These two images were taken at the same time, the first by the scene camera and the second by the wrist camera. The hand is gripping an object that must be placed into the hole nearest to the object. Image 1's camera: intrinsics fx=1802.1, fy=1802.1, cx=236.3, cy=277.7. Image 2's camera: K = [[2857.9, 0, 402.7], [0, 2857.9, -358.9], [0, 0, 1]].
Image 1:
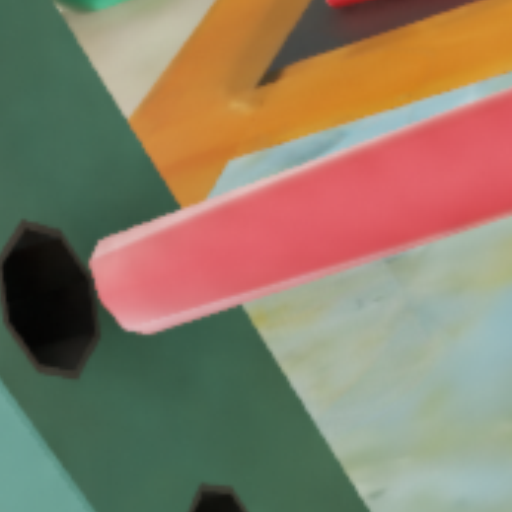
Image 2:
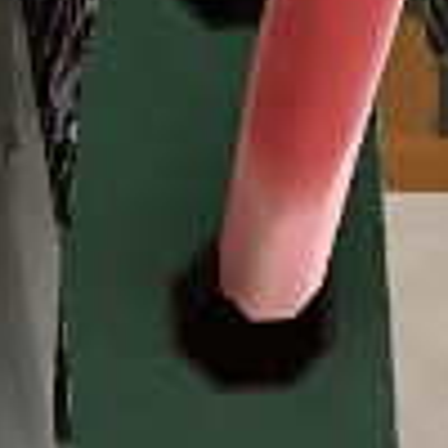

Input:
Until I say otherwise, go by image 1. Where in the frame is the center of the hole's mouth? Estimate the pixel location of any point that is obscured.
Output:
(49, 300)

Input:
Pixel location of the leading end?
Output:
(120, 289)

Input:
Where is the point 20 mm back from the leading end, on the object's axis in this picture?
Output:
(296, 219)

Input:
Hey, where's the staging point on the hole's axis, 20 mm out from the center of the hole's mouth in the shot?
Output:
(226, 251)

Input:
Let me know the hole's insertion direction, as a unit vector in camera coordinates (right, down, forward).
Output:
[-0.84, 0.22, 0.50]

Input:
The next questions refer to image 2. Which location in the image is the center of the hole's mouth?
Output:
(251, 311)

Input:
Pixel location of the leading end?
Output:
(270, 268)

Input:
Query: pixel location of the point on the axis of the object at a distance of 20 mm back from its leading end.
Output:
(273, 185)

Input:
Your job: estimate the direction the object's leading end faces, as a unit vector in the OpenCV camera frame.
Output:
[-0.05, 0.51, 0.86]

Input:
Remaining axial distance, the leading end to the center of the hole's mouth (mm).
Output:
8.9 mm

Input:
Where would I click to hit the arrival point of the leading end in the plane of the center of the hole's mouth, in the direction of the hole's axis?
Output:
(269, 311)

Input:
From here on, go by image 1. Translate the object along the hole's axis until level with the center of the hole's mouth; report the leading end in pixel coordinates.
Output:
(43, 309)

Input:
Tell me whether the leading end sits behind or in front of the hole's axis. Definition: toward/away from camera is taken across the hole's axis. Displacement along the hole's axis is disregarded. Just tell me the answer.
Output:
In front

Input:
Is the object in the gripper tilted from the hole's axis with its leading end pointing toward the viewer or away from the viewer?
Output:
Away

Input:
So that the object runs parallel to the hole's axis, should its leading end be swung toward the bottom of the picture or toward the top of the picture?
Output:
Up

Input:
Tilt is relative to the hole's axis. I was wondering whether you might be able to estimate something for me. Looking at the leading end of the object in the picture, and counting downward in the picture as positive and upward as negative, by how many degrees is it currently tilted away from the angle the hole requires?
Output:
+5°
